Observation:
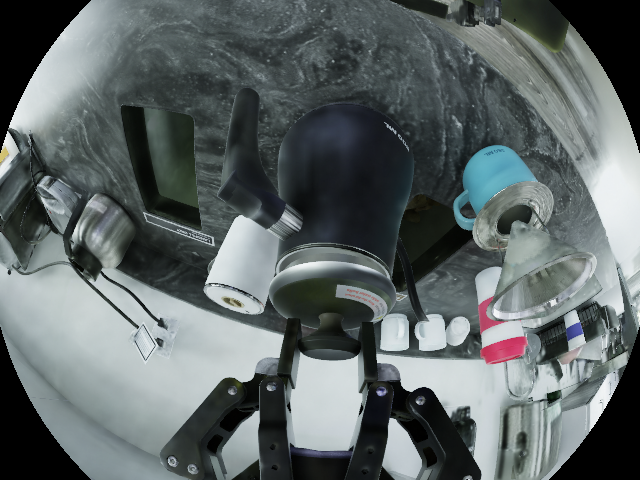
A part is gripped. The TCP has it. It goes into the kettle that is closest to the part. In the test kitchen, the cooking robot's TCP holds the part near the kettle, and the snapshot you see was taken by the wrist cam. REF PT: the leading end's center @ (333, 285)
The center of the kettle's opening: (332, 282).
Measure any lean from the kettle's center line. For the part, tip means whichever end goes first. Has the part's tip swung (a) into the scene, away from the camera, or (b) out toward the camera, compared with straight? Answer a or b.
a

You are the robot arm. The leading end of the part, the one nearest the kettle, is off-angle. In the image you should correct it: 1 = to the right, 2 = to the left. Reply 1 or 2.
1

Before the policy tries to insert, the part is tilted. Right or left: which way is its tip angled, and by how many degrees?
Left, 4 degrees

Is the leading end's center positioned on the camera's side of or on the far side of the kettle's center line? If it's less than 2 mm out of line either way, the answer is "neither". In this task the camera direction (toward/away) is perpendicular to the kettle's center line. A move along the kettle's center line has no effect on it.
camera's side

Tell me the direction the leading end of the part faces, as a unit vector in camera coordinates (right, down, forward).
[0.07, -0.74, 0.67]

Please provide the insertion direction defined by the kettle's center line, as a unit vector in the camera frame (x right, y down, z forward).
[0.14, -0.77, 0.62]

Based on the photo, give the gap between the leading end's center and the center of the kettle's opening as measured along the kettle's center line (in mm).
4.1 mm

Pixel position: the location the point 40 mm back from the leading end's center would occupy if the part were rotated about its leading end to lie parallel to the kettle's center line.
(325, 343)

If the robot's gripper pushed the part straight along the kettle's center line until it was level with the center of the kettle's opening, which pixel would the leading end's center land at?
(333, 279)

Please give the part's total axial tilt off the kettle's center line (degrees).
5°
